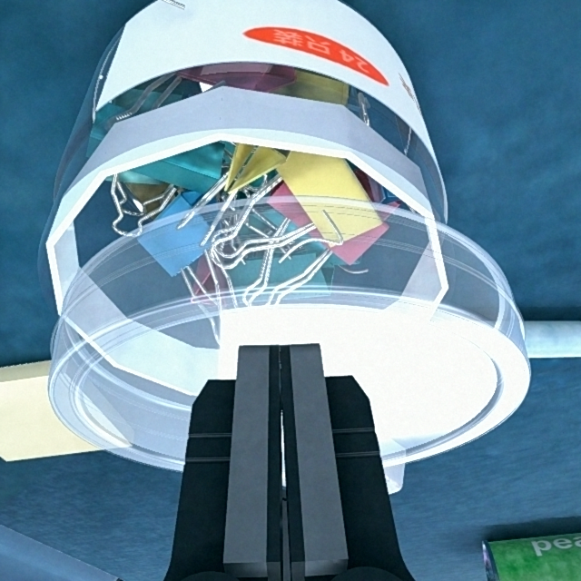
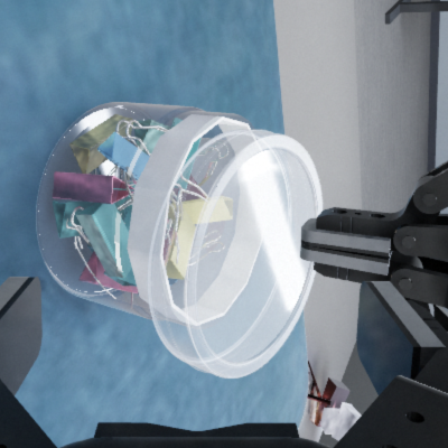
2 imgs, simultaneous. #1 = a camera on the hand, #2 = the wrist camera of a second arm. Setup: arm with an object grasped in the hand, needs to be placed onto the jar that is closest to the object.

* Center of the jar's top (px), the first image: [251, 301]
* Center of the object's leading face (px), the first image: [288, 340]
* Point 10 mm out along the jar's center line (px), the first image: [250, 335]
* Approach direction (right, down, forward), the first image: [-0.03, -0.76, 0.65]
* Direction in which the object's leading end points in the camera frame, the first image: [-0.03, -0.83, 0.55]
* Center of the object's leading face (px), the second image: [230, 245]
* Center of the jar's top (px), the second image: [223, 220]
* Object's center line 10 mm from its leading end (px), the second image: [249, 250]
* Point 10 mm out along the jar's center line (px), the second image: [243, 223]
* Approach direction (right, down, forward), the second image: [-0.87, -0.10, 0.49]
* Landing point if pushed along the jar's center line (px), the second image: [216, 242]
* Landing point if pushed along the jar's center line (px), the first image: [287, 316]
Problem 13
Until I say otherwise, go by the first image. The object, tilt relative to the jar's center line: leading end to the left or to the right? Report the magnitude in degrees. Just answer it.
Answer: 0 degrees
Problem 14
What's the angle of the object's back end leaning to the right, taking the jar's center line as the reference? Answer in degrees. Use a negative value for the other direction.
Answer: 0
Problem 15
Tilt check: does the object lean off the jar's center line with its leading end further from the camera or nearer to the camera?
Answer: Nearer
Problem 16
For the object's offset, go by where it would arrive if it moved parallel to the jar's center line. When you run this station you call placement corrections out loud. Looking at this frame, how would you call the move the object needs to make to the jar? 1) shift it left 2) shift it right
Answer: 1
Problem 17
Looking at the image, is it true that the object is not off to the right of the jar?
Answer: No
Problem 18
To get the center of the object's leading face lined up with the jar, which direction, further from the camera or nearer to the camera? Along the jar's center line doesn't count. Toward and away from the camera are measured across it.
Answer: Nearer
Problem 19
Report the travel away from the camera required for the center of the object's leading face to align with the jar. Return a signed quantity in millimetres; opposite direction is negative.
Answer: -5.6
